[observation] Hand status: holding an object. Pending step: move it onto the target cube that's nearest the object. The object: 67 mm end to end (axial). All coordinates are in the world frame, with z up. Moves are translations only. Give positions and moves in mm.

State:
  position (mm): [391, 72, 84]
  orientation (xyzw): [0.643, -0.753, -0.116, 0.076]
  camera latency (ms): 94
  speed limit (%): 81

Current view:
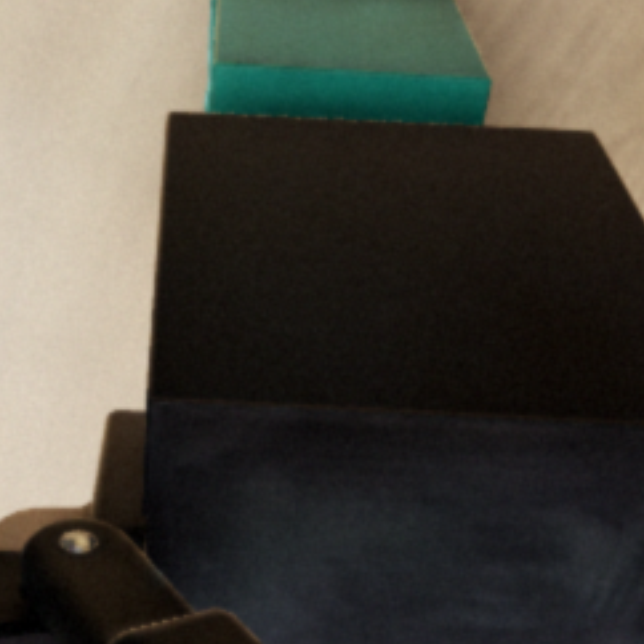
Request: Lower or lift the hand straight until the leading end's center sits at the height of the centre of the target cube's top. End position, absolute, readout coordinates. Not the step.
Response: [391, 72, 78]
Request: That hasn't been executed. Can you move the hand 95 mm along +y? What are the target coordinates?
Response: [391, 167, 84]
